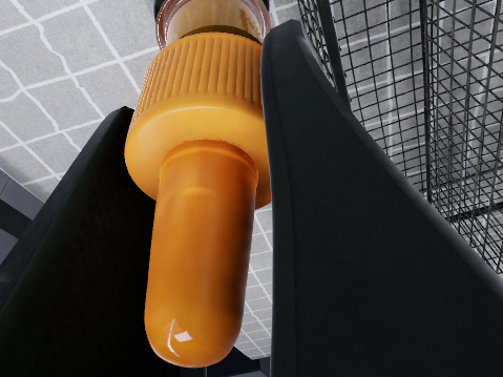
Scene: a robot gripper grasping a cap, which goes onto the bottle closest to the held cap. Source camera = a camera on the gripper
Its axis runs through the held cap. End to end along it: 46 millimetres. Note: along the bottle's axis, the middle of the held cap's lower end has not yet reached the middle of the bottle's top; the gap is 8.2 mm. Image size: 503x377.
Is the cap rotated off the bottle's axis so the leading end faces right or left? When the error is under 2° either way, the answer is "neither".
Right

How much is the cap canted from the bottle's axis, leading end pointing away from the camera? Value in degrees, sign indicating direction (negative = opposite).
1

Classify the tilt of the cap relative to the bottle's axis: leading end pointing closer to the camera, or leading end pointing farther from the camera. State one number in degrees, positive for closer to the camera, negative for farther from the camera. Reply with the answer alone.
-1
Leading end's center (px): [217, 96]
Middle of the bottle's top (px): [217, 73]
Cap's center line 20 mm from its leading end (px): [209, 171]
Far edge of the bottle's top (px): [220, 113]
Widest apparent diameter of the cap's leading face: 149 px
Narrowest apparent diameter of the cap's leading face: 116 px
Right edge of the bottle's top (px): [270, 68]
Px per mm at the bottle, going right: 4.3
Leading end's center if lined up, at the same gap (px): [219, 95]
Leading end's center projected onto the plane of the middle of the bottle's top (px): [215, 74]
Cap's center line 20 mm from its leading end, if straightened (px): [223, 171]
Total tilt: 7°
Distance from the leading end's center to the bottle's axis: 1 mm
